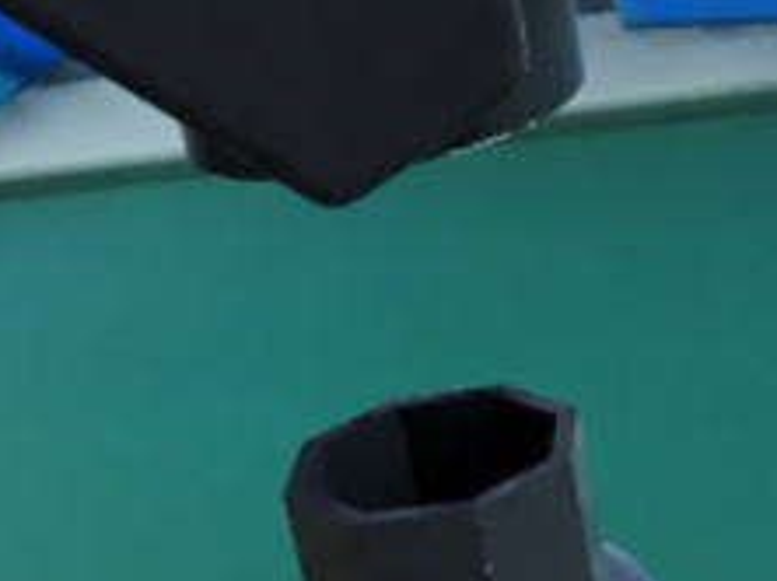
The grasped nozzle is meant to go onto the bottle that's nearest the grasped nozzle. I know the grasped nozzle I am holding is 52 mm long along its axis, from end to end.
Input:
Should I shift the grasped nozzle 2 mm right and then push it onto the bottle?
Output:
No. That move goes the wrong way. Shift the grasped nozzle 2 mm left. Then slide it straight on.
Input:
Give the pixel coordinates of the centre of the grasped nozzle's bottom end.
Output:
(385, 116)
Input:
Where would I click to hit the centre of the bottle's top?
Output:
(431, 451)
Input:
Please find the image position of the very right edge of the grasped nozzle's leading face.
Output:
(586, 74)
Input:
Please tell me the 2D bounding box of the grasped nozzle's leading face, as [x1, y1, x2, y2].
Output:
[188, 55, 586, 185]
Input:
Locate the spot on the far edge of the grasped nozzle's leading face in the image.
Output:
(375, 71)
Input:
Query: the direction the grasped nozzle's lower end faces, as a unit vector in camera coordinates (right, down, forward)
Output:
[0.21, 0.92, 0.34]
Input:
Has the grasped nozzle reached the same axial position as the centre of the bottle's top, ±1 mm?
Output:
no
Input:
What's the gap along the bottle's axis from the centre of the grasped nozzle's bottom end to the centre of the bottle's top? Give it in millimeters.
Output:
24 mm
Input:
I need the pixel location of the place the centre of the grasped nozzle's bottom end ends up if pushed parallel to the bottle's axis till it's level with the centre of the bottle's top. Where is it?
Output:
(453, 445)
